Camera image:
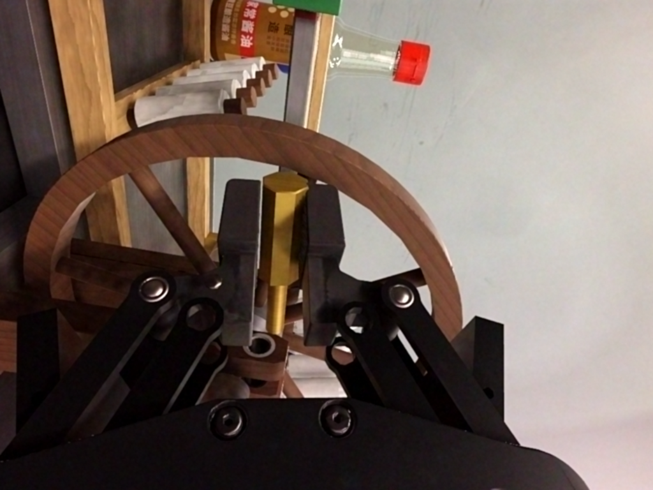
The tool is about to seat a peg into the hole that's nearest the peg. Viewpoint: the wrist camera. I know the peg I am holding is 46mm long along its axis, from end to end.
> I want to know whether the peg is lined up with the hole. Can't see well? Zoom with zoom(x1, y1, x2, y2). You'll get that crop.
zoom(210, 210, 380, 380)
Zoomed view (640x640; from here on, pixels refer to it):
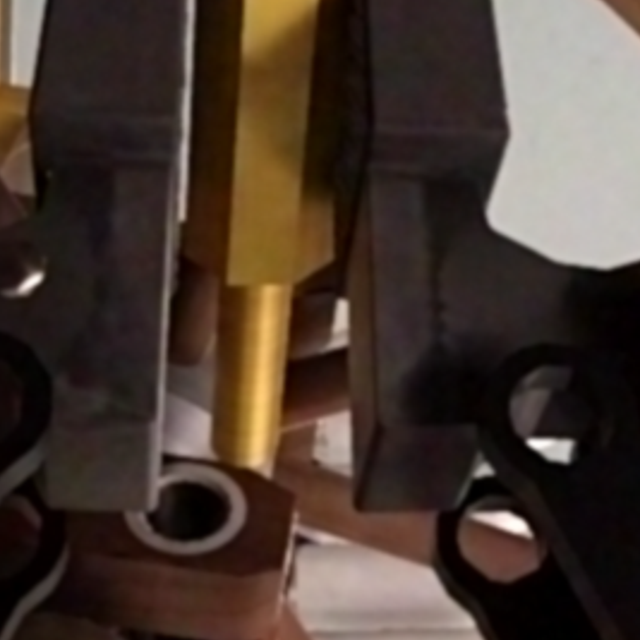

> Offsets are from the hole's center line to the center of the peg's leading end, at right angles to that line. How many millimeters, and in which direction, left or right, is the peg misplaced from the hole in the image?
3.9 mm, right

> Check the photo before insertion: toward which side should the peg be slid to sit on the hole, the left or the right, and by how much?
The left, 3.9 mm

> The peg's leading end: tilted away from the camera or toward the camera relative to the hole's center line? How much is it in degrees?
1° away

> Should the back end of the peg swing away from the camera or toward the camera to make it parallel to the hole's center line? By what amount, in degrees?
1° away

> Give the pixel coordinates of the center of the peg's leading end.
(242, 450)

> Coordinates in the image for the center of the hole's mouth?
(185, 508)

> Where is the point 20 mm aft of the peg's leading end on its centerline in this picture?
(258, 240)

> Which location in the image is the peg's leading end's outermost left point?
(208, 449)

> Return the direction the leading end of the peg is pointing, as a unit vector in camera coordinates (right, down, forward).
[-0.12, 0.82, 0.56]

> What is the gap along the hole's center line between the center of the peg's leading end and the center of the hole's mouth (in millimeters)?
4.4

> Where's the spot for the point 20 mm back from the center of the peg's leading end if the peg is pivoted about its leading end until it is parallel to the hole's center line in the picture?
(259, 237)

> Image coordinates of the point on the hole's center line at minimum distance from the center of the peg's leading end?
(187, 465)

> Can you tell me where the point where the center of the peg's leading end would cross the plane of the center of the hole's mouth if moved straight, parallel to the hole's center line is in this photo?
(239, 492)
